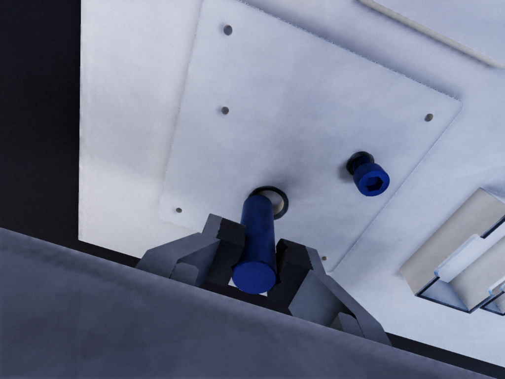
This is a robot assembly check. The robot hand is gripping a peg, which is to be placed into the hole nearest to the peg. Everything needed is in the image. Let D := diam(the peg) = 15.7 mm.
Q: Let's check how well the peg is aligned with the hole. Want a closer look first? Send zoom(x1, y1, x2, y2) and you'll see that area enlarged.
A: zoom(190, 150, 340, 300)
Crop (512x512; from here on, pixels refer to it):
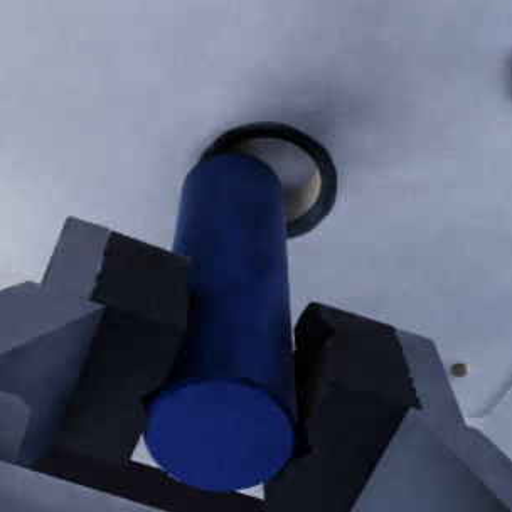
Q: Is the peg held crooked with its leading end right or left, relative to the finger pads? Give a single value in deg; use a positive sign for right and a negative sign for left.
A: 0
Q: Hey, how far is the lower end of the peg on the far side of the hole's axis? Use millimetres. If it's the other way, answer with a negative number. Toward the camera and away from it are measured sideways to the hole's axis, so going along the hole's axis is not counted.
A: 0.1
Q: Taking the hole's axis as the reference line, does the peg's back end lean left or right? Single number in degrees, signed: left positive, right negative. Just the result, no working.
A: -1
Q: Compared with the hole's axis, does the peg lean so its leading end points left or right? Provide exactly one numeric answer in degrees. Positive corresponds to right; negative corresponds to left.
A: -1
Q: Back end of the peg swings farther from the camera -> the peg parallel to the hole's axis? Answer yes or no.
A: yes
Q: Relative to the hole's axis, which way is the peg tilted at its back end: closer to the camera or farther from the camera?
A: closer
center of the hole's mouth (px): [265, 184]
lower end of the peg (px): [232, 196]
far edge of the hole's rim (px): [263, 229]
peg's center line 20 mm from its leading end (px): [228, 272]
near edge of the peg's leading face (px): [233, 150]
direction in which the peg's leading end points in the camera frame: [0.04, -0.43, 0.90]
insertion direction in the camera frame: [0.06, -0.50, 0.86]
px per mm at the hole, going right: 6.4
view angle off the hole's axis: 34 degrees
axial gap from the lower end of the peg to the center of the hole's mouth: 3.5 mm
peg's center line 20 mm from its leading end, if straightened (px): [226, 282]
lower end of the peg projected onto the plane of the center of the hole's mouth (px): [233, 184]
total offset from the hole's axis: 5.0 mm
